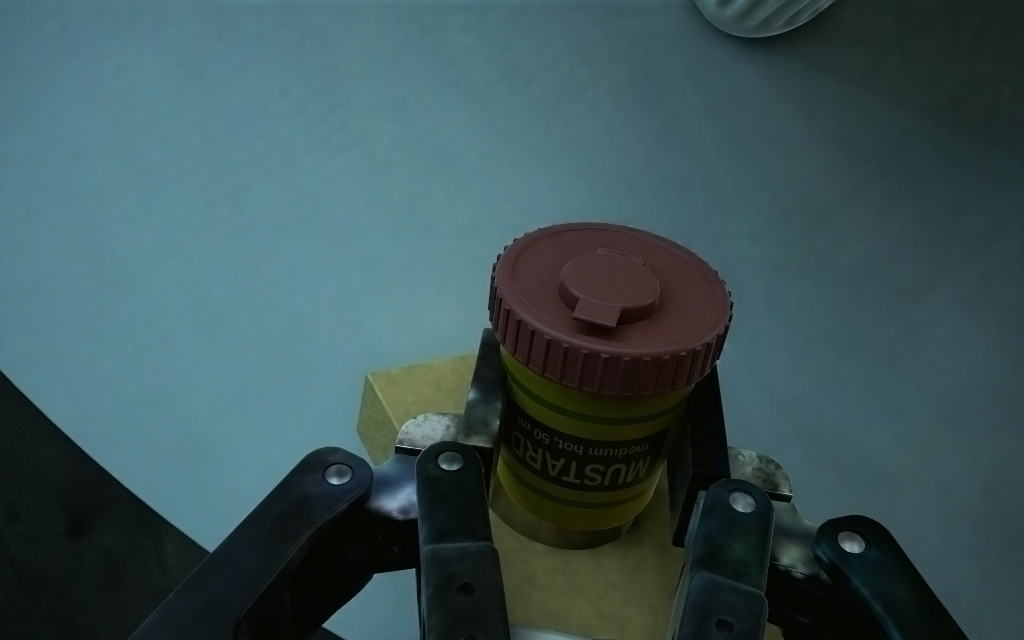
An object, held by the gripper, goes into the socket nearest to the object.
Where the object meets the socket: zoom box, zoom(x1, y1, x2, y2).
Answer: zoom(390, 180, 850, 640)
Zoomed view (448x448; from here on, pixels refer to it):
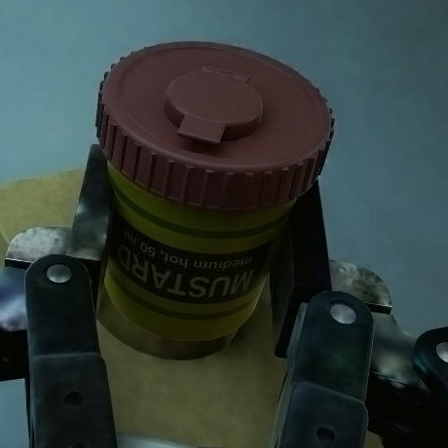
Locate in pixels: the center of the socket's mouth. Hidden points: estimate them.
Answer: (163, 291)
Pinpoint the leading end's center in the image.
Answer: (180, 282)
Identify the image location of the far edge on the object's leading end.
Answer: (199, 234)
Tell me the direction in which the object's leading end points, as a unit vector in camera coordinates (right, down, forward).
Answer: [-0.10, 0.80, 0.59]
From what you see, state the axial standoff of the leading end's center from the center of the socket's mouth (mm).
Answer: 6.9 mm
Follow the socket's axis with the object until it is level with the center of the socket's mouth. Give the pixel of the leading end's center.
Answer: (172, 300)
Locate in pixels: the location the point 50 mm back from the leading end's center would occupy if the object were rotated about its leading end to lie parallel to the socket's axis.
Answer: (245, 124)
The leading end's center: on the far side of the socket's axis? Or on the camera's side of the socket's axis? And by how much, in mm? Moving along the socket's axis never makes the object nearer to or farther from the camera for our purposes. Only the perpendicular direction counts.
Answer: Camera's side, 1.6 mm
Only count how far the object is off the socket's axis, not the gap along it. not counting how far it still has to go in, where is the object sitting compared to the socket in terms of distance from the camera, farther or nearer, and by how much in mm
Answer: nearer, 1.6 mm
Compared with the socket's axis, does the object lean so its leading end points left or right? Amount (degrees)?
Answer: Right, 8°
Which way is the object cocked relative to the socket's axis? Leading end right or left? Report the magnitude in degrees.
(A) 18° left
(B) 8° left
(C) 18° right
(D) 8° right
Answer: D
